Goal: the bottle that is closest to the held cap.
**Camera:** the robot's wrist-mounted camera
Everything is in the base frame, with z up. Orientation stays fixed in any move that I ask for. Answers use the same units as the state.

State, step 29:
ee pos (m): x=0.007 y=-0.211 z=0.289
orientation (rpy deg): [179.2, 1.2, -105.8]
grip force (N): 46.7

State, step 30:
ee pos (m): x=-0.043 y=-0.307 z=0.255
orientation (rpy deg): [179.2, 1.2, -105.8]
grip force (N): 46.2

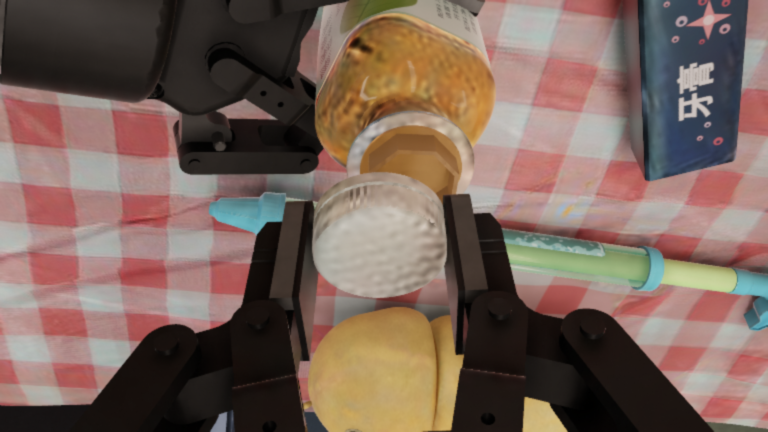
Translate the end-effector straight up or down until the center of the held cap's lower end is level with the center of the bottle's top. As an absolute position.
x=-0.043 y=-0.307 z=0.224
